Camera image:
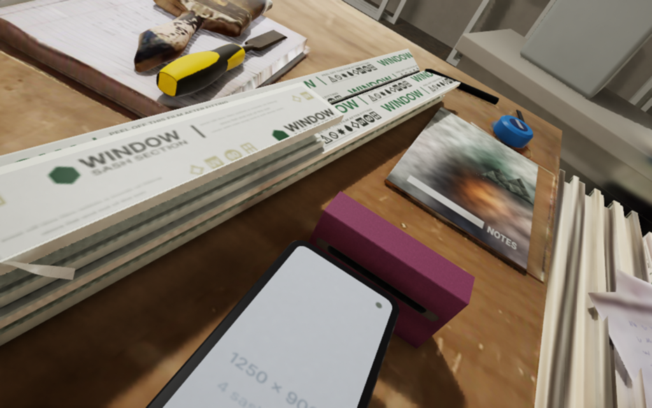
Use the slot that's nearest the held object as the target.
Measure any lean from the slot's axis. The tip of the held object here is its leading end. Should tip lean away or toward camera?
toward

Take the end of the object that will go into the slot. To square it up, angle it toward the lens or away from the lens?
Toward the lens

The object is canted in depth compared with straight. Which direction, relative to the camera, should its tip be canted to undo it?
Toward the camera

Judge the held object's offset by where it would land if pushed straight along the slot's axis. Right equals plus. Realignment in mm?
19.7 mm

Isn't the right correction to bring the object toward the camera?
No

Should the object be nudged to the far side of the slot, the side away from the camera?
Yes

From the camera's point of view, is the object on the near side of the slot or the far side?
The near side.

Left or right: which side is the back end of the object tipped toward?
Right
